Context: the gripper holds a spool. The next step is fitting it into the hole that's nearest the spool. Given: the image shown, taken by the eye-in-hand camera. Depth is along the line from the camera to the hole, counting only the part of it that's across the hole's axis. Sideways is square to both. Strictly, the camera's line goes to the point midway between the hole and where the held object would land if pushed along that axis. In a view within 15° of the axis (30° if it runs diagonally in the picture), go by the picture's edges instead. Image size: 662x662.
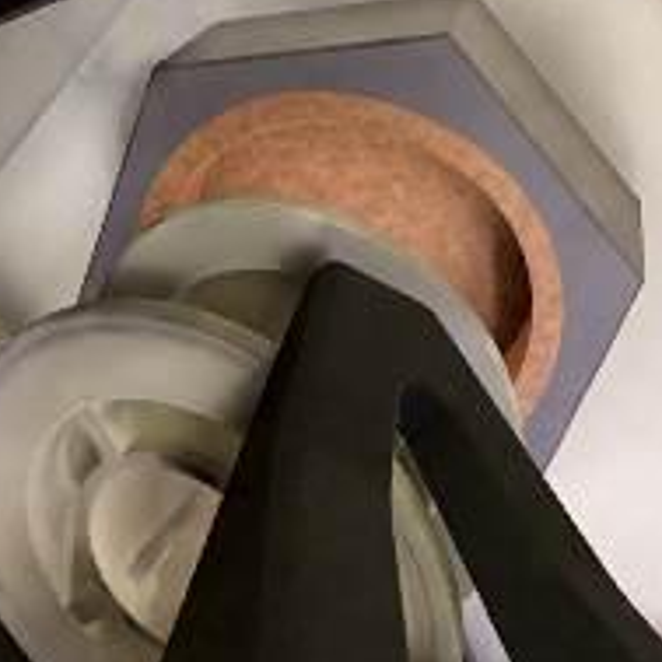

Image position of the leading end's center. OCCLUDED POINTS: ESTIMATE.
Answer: x=293, y=412

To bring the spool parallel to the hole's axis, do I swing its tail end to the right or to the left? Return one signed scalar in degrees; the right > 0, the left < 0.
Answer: 9

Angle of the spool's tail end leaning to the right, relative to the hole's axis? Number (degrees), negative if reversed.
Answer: -9

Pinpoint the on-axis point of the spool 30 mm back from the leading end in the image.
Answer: x=173, y=555

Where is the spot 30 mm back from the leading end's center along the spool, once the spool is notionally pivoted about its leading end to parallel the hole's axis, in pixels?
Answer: x=220, y=567

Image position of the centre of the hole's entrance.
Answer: x=338, y=298

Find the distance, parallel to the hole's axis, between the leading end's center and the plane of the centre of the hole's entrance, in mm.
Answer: 38.6 mm

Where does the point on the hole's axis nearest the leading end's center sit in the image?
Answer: x=273, y=431

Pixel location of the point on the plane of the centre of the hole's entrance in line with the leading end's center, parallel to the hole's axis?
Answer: x=355, y=282

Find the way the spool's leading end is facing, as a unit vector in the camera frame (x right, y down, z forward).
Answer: [0.42, -0.25, 0.87]

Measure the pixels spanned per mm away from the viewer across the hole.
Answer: 5.7

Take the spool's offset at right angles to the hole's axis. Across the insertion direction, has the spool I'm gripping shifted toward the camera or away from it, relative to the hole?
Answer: It has shifted toward the camera.

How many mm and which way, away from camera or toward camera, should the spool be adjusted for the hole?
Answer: 3.7 mm away from the camera.
